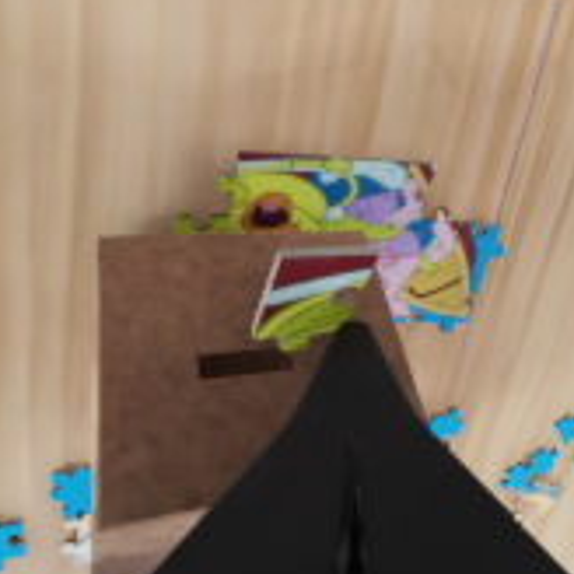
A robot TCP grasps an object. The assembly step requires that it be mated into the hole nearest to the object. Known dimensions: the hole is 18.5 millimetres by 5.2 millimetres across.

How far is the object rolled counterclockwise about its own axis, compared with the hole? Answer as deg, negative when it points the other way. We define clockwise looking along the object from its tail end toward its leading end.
0
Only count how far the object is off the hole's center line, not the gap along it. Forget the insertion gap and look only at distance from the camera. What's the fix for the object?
Move it away from the camera.
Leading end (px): x=291, y=346
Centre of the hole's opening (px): x=246, y=362
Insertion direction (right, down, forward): [-0.31, 0.72, 0.62]
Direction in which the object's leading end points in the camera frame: [-0.31, 0.73, 0.61]
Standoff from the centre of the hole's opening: 21.5 mm
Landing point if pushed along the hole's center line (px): x=265, y=408
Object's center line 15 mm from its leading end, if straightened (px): x=313, y=294
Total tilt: 1°
